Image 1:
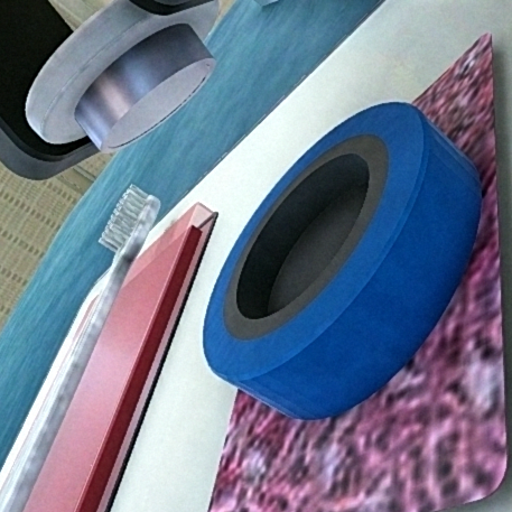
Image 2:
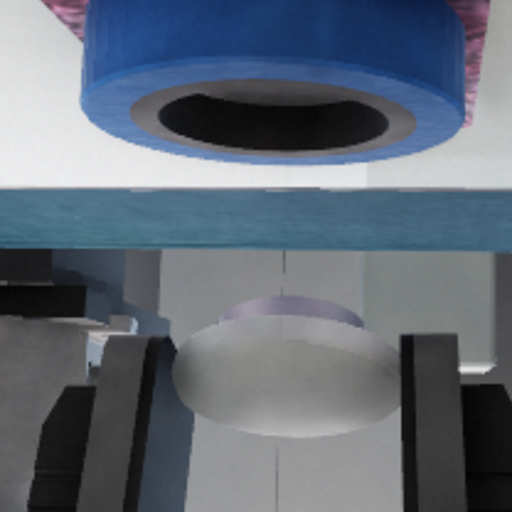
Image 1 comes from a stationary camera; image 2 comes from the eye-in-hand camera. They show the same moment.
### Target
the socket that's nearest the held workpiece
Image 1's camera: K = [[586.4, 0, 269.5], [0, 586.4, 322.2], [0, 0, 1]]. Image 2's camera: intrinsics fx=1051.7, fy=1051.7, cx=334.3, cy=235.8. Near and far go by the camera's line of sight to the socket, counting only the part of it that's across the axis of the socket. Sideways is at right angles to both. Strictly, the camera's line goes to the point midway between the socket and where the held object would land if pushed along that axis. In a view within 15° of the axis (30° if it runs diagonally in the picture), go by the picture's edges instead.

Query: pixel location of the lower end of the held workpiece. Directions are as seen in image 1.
[158, 107]
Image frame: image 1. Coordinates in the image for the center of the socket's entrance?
[296, 235]
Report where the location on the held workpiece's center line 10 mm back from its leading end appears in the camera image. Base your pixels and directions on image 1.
[109, 42]
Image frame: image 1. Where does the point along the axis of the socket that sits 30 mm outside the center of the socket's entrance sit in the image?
[131, 110]
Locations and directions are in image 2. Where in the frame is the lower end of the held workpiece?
[292, 332]
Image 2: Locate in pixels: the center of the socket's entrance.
[274, 123]
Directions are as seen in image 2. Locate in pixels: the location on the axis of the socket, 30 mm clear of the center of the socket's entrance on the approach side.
[266, 352]
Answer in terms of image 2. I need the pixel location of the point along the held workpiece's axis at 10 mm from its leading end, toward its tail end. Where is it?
[288, 405]
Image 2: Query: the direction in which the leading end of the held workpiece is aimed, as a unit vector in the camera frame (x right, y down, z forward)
[0.02, -0.84, 0.54]
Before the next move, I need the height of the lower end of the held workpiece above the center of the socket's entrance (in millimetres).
27
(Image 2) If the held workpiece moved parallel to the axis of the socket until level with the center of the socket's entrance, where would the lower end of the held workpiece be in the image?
[298, 123]
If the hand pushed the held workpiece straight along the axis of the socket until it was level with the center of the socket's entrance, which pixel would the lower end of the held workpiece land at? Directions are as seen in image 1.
[310, 225]
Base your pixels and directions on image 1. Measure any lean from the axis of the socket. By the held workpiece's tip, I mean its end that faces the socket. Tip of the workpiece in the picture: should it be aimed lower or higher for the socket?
higher
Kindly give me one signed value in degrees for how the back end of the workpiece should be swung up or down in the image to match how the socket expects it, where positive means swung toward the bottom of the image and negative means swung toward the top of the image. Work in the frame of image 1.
+16°
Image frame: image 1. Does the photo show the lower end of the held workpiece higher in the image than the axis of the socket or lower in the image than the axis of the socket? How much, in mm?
2 mm higher
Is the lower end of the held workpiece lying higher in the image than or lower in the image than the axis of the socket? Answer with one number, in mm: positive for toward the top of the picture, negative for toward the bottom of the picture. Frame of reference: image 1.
+2
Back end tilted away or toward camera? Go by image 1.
away
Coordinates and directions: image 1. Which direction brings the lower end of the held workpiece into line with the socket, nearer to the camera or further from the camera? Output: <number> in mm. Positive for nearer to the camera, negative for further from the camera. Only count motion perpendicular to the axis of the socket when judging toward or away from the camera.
-2
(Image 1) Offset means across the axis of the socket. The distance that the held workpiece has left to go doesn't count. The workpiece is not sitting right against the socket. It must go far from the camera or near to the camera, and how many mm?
Far from the camera, by 2 mm.
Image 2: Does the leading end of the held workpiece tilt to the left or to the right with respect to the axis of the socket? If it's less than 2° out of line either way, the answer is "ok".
ok
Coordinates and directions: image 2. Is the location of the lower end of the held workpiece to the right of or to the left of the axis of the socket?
right
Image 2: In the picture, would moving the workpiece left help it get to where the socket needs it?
Yes
